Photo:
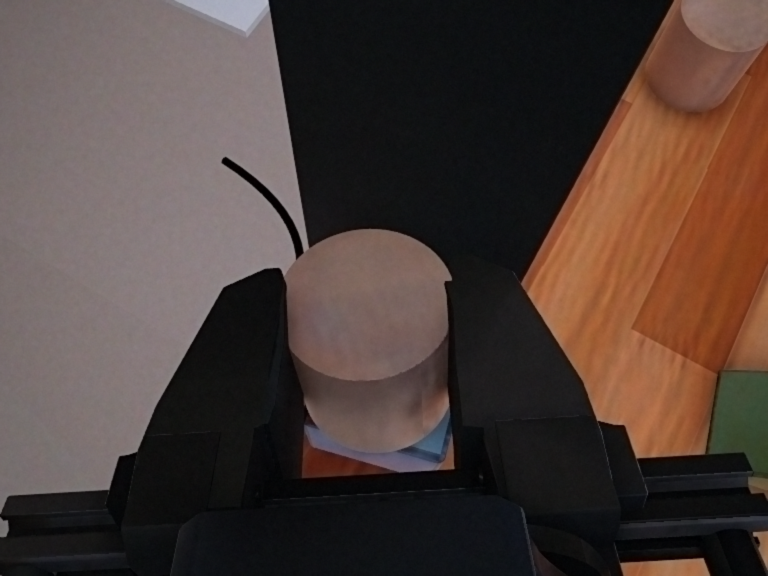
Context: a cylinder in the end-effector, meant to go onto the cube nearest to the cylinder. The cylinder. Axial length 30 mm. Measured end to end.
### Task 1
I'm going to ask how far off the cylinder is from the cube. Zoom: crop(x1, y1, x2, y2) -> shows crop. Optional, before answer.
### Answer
crop(210, 206, 580, 576)
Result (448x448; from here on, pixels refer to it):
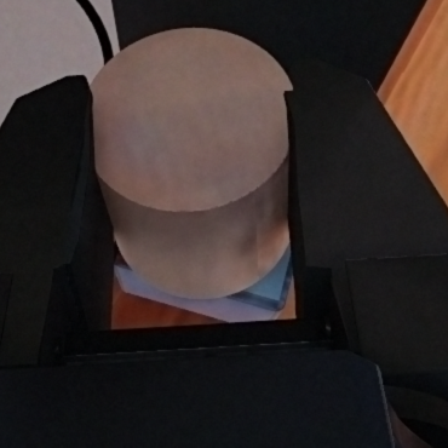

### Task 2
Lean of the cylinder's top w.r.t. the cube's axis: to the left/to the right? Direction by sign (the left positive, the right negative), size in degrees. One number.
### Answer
5

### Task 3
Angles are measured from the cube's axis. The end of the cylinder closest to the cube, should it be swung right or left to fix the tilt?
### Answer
It should be swung left.

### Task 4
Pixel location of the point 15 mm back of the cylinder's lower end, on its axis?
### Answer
(196,167)

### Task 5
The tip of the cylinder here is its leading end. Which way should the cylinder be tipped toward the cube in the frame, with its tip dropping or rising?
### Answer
rising

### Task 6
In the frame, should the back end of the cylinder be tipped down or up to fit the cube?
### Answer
down

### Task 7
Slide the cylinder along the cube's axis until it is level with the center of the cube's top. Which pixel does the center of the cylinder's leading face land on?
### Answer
(202,223)

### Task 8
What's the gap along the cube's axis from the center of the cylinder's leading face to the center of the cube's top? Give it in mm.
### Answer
7 mm

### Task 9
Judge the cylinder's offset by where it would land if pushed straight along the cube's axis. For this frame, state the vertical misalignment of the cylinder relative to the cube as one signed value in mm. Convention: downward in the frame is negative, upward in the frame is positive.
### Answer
-4 mm

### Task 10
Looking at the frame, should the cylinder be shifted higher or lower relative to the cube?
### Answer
Higher

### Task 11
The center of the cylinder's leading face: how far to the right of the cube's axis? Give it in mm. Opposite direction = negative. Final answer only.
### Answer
-3

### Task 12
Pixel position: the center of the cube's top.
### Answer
(219,201)

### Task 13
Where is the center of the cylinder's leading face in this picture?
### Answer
(203,213)

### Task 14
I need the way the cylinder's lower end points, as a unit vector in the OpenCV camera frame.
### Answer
[0.06, 0.56, 0.83]
